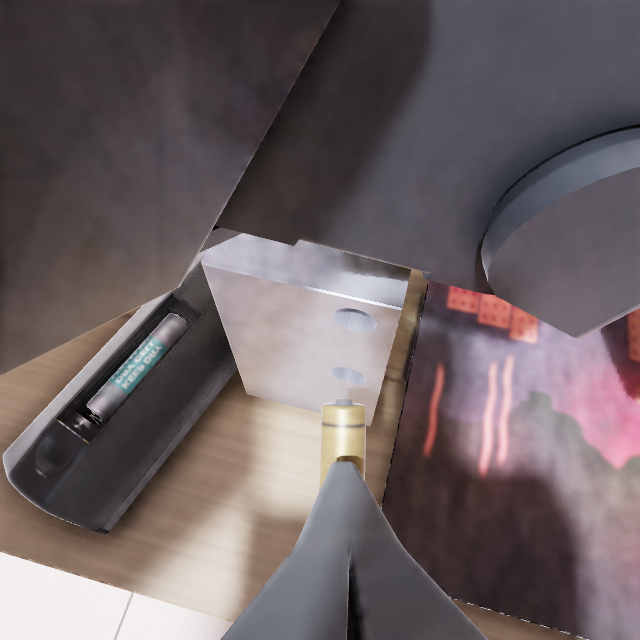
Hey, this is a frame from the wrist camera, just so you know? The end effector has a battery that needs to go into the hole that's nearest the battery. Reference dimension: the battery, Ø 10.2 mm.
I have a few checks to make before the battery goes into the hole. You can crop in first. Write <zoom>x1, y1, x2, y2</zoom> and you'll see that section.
<zoom>240, 280, 450, 490</zoom>
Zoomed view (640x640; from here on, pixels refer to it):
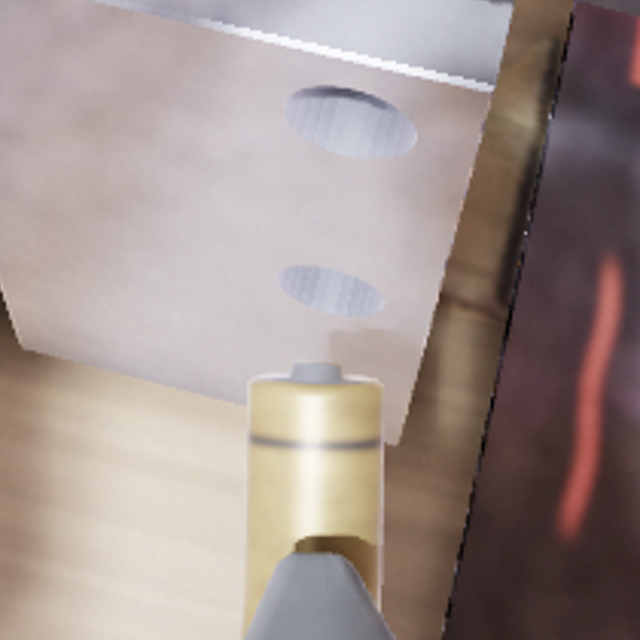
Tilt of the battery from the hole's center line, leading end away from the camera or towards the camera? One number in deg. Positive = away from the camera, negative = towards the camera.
-25
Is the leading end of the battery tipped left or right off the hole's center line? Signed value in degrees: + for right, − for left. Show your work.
Leading end at (316, 363)
10 mm back along its center line: (313, 498)
If it were straight, that would be at (283, 490)
The difference has a component of 32.8 px right
At about 13.7 px/mm, that's 32.8 / 13.7 = 2.4 mm
Its rear end leans asin(2.4 / 10) = 14° that way, so its leading end points left
Answer: -14
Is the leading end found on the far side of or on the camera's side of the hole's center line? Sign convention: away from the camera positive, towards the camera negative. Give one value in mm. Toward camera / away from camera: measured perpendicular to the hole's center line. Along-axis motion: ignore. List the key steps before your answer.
Leading end at (316, 363), hole at (349, 123)
Gap along the axis ≈ 20.0 mm
Pushed straight in, it lands at (376, 137)
Its miss has a component of 6.0 px away from the camera
Scale that way ≈ 5.98 px/mm
Offset = 6.0 / 5.98 = 1.0 mm
Answer: 1.0
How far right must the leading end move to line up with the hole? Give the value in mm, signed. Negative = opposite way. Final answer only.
-2.3
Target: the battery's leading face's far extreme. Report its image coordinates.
(310, 358)
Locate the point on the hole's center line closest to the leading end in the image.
(287, 350)
